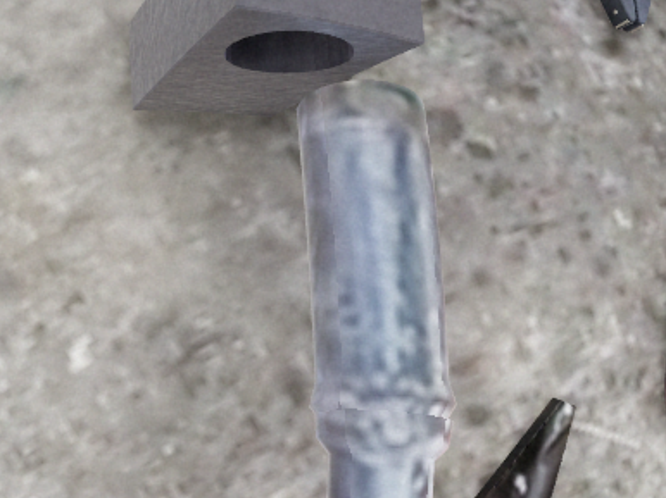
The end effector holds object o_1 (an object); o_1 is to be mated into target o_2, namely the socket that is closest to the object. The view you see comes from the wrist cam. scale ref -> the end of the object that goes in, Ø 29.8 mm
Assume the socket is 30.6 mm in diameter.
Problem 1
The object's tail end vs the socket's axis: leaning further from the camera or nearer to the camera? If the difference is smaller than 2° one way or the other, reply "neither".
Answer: nearer
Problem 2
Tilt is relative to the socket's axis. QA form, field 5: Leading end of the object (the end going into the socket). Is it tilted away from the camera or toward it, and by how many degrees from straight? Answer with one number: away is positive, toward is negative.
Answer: 13°
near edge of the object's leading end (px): (360, 79)
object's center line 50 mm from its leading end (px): (379, 306)
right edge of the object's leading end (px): (424, 110)
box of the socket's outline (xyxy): [223, 30, 354, 73]
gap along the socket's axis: 16 mm
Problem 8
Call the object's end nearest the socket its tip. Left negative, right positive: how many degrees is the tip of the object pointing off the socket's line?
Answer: -3°
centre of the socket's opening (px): (289, 53)
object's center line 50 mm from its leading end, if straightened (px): (367, 311)
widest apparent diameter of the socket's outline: 131 px
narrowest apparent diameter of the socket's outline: 43 px
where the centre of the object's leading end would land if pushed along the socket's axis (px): (356, 50)
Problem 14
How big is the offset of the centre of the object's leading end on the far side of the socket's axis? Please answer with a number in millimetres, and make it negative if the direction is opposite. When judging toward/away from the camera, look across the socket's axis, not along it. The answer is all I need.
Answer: -1
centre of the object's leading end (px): (360, 110)
